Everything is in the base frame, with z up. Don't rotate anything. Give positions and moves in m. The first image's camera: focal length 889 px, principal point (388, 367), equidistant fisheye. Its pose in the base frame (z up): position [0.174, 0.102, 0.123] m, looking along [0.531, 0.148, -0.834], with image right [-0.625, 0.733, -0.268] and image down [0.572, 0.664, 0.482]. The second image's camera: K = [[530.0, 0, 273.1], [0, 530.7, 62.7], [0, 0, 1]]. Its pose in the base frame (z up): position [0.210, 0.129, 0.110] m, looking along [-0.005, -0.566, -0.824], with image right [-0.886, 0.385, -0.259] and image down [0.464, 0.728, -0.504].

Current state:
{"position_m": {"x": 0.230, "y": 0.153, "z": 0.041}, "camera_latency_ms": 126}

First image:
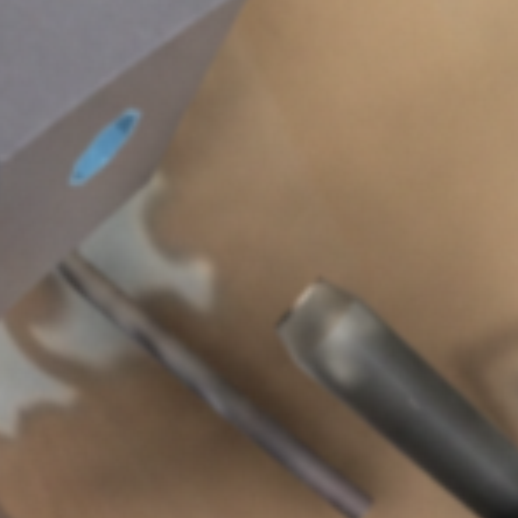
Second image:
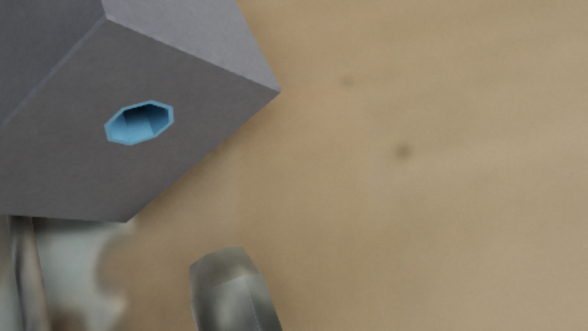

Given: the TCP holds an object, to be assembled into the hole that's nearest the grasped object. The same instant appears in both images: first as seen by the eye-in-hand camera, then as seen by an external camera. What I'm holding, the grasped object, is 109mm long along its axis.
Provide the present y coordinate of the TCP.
0.153 m
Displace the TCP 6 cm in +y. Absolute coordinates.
{"x": 0.230, "y": 0.213, "z": 0.041}
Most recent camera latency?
126 ms
